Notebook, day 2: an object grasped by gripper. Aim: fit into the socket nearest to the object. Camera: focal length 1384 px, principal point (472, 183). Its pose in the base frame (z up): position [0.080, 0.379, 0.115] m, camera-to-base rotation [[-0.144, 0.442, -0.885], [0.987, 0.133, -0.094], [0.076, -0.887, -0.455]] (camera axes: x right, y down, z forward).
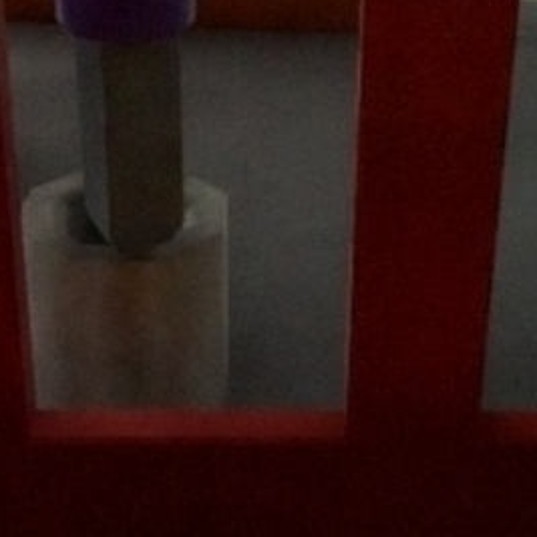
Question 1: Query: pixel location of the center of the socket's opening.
(124, 209)

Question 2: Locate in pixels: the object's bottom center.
(135, 238)

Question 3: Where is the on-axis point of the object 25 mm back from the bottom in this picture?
(126, 12)

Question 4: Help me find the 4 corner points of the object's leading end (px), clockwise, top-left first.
(92, 230), (154, 217), (179, 245), (116, 259)

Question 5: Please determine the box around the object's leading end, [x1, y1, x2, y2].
[92, 217, 179, 259]

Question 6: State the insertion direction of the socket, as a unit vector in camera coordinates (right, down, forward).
[-0.08, 0.89, 0.46]

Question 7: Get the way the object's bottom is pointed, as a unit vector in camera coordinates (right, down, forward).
[-0.07, 0.89, 0.45]

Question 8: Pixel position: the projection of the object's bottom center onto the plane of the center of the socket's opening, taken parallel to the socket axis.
(136, 252)

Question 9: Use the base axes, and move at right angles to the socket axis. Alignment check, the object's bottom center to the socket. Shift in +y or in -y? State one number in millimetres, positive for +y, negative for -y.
-5

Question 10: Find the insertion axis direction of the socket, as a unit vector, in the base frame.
[0.00, 0.00, -1.00]

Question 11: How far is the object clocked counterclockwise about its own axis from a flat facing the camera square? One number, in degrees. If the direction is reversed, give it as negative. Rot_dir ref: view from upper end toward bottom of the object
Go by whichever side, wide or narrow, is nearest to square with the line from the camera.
20

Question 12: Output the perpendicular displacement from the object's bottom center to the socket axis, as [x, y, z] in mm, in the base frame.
[-8.6, -4.6, 0.0]

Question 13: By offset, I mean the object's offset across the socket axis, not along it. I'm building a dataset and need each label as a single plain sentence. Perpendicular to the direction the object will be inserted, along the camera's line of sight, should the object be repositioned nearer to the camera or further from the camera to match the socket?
It should be repositioned further from the camera.

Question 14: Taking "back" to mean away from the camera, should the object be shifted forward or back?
back

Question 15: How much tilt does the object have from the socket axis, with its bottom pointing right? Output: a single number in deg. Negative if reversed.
0
